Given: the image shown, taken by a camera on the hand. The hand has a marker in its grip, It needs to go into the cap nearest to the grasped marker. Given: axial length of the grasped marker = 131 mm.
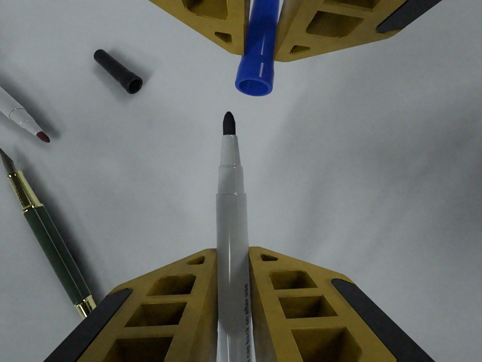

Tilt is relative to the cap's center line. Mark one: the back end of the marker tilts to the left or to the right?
right

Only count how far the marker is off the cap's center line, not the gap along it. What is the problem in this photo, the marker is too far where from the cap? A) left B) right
A

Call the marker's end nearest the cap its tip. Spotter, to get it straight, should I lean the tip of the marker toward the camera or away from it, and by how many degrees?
Away from the camera, 7.1°

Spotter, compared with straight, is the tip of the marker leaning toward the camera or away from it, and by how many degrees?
Toward the camera, 7.1°

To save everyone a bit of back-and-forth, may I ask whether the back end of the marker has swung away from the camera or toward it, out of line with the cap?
Away
